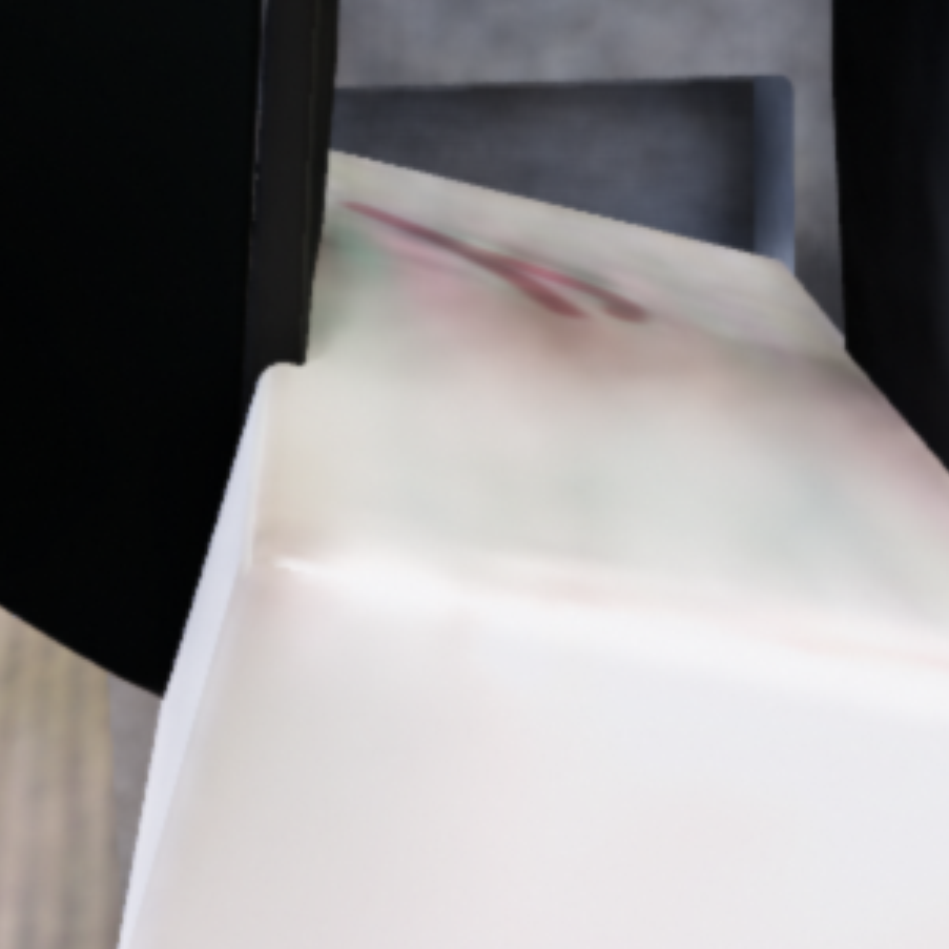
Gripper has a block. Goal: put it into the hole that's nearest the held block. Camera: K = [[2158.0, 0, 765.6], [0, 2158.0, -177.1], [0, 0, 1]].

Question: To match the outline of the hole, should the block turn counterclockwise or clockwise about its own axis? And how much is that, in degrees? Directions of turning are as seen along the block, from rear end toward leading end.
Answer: Counterclockwise, 16°

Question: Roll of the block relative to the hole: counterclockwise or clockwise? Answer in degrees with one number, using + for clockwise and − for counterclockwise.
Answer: 16

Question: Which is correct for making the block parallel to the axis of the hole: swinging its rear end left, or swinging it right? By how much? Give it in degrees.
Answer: Left, 1°

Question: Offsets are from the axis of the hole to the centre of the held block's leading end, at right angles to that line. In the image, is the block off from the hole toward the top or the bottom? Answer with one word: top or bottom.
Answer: bottom

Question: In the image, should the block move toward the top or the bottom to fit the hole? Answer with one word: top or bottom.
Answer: top

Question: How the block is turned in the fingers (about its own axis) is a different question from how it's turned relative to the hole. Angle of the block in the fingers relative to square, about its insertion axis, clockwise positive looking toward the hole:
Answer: +15°

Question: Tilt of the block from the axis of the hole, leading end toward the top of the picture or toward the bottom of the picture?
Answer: Up

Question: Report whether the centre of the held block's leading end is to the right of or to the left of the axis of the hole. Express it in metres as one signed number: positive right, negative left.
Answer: -0.0002
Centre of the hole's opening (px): [509, 248]
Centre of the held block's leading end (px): [507, 329]
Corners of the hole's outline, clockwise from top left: [209, 90], [793, 74], [794, 399], [213, 431]
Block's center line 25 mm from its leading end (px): [550, 487]
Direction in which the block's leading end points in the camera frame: [-0.19, -0.05, 0.98]

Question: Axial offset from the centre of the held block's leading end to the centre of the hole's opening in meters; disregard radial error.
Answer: Hard to tell from nearly end-on: probably 0.0000 to 0.0100 m. A look from the side would help.
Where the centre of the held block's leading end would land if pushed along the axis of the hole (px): [505, 319]
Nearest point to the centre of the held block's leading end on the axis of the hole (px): [512, 257]
